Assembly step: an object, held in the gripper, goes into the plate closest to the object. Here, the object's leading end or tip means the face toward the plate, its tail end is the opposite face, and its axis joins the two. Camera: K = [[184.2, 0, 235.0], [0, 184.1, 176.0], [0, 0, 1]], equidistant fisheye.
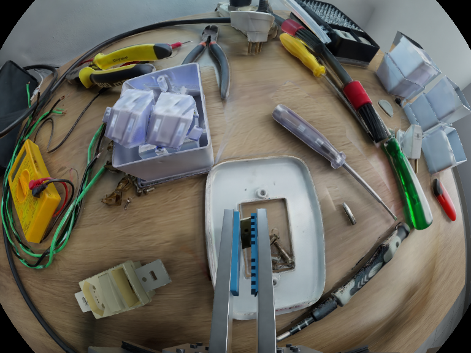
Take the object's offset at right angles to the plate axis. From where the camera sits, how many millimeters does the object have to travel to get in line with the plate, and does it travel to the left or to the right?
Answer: 18.1 mm, to the right

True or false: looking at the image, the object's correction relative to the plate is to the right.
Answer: True

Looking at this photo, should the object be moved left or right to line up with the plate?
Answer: It should be moved right.

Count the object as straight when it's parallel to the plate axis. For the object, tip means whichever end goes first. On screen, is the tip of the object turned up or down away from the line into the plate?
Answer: up

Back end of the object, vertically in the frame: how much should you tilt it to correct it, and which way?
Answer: 9°, up

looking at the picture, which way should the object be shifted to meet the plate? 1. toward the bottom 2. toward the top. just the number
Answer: 1

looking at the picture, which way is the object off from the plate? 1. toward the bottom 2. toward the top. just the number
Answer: 2
